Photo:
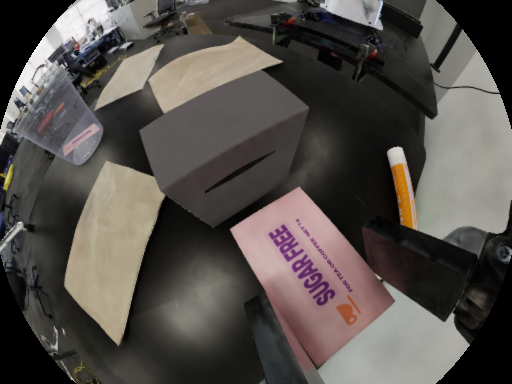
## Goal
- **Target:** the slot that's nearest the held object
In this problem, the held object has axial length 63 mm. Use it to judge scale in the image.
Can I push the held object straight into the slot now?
Not yet. Swing the held object's rear end 18 deg farther from the camera, pivoting on its leading end. Then guide it straight in.
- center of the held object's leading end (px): (265,206)
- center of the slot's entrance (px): (241,170)
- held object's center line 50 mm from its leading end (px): (341,309)
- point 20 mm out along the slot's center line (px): (267,206)
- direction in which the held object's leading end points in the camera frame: [-0.48, -0.66, 0.58]
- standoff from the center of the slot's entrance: 19.8 mm
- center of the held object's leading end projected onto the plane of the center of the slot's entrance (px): (240,171)
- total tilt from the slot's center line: 18 deg
